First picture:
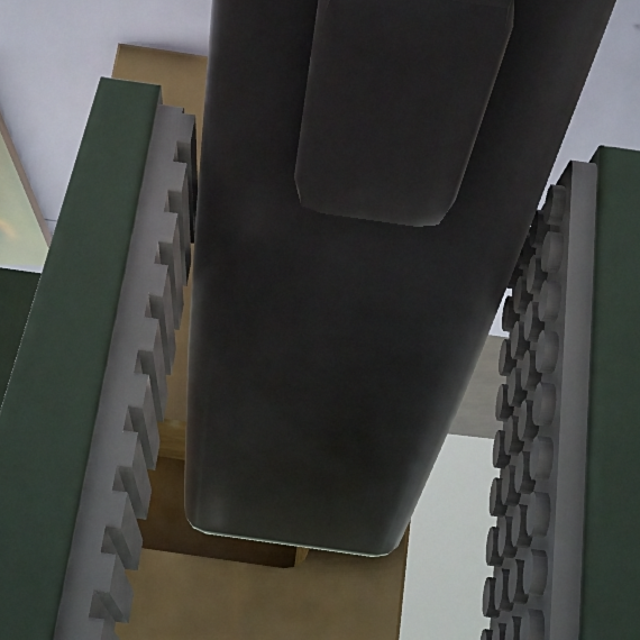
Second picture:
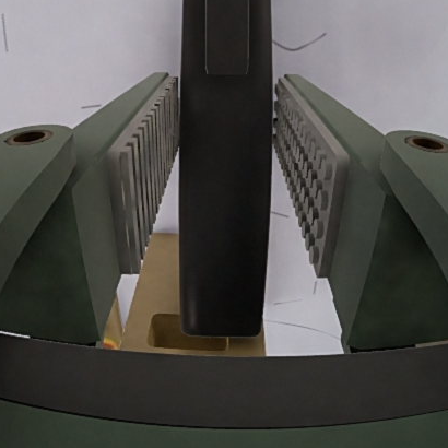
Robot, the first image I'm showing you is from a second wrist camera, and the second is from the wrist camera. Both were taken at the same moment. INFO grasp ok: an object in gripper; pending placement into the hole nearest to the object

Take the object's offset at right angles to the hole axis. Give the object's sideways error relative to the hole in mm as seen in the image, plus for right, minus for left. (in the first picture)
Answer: +11.9 mm
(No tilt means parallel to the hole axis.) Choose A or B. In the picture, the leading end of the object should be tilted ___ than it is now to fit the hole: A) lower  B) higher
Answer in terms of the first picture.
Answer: B
